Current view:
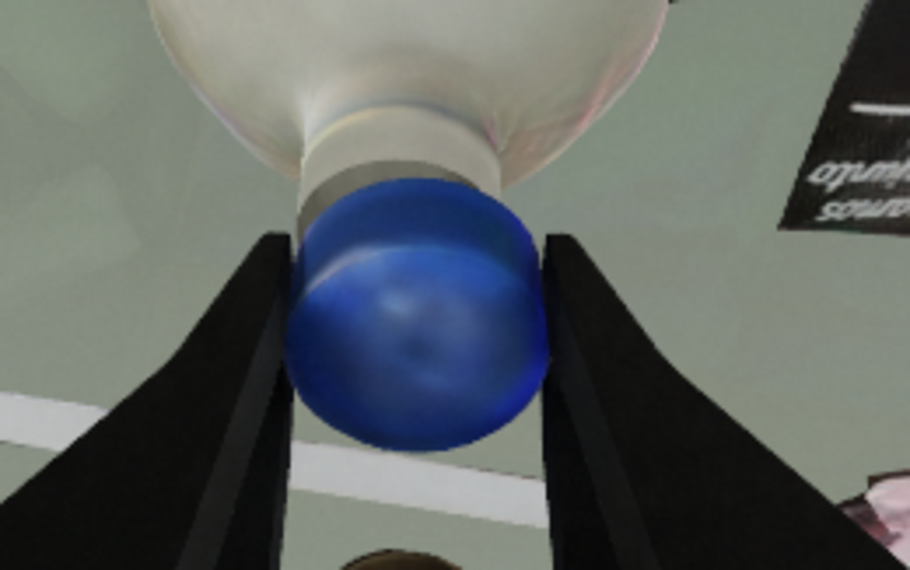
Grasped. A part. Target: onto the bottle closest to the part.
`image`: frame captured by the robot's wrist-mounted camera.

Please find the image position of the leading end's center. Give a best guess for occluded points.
(417, 279)
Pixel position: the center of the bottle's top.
(398, 236)
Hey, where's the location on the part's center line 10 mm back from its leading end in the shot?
(416, 337)
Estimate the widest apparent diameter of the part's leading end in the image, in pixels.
248
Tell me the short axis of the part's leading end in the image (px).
193
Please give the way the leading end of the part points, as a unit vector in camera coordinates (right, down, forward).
[0.03, -0.62, 0.78]
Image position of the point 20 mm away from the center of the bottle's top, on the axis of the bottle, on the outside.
(394, 367)
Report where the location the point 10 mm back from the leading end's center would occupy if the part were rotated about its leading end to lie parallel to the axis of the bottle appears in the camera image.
(416, 346)
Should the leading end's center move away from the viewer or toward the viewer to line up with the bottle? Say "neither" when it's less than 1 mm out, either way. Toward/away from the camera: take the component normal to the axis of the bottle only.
neither
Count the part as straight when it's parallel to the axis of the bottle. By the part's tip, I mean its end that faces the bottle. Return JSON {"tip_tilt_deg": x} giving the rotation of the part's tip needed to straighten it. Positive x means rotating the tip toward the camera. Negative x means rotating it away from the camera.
{"tip_tilt_deg": 8}
